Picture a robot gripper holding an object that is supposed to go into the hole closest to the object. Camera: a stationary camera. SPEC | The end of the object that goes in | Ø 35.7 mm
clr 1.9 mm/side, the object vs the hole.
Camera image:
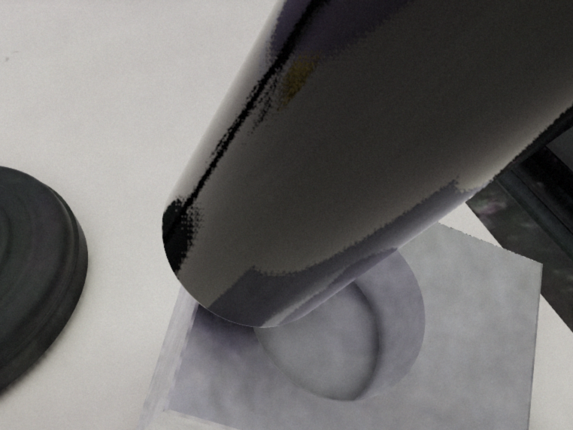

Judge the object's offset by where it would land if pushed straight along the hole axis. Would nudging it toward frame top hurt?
Yes
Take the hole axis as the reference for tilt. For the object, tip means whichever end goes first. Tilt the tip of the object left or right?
Right
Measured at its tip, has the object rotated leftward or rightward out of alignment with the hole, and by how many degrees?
Leftward, 4.2°
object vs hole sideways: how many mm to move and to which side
21 mm, right
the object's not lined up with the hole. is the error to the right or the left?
to the left
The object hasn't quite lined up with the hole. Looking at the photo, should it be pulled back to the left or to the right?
It should be pulled back to the right.
